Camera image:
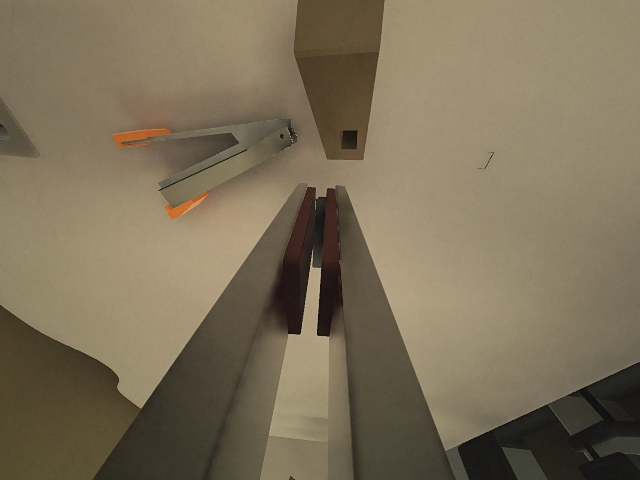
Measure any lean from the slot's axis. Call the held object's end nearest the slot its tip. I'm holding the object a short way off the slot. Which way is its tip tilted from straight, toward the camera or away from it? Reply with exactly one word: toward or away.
toward
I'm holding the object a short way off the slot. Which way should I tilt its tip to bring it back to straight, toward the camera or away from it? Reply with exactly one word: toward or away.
away
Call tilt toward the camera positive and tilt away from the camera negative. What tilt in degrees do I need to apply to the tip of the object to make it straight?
-16°
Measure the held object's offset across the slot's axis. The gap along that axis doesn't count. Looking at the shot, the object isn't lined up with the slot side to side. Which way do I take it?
Right
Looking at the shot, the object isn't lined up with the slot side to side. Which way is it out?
Left
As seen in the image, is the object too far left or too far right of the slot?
Too far left
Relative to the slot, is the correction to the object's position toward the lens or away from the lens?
Toward the lens
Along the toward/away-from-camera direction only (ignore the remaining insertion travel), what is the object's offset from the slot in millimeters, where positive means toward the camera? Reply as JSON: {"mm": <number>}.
{"mm": -9}
